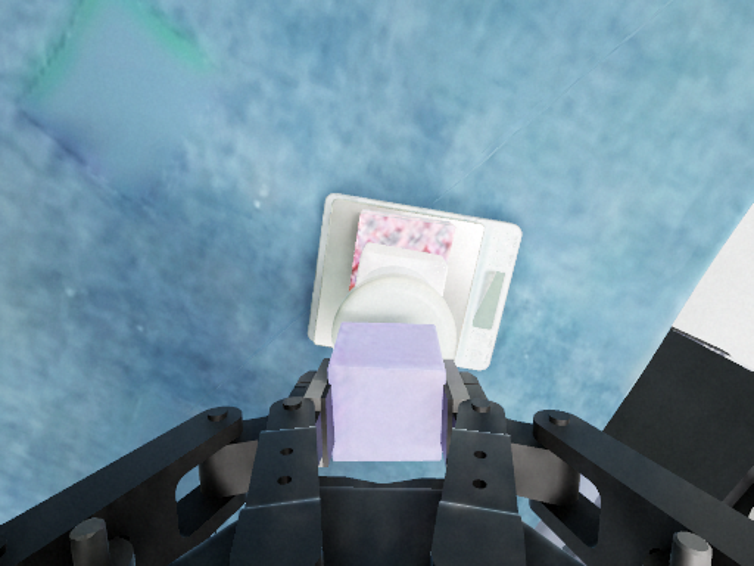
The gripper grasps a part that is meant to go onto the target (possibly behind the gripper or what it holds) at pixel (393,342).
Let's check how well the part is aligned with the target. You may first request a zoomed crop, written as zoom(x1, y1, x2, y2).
zoom(290, 240, 550, 500)
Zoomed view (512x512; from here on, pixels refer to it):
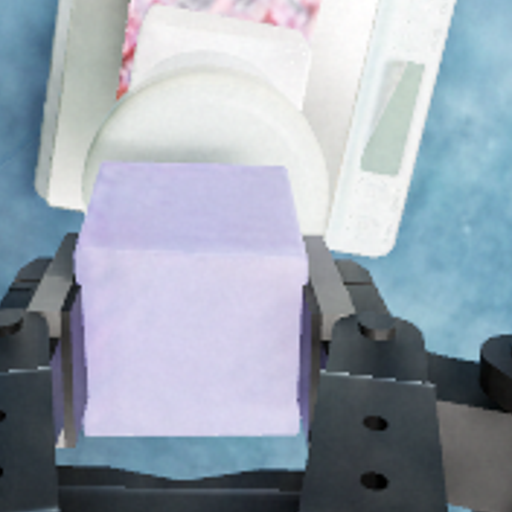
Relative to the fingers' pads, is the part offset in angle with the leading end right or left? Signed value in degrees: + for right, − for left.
-0.2
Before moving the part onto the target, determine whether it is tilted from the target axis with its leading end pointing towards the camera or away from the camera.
Towards
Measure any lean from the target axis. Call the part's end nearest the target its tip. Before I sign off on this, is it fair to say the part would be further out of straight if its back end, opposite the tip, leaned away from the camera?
Yes
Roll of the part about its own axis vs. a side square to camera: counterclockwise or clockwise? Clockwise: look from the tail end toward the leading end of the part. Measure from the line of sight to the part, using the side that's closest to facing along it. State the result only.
Counterclockwise
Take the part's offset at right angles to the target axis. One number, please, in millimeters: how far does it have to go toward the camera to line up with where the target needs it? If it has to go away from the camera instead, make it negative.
+3.3 mm
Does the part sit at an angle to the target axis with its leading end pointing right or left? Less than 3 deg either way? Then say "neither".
neither
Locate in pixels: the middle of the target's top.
(204, 201)
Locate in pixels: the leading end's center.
(194, 239)
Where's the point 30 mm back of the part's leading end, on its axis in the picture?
(192, 331)
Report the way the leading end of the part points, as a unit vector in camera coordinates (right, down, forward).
[0.04, -0.34, 0.94]
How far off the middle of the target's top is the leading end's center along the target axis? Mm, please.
12.1 mm
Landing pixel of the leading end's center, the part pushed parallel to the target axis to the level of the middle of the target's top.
(195, 215)
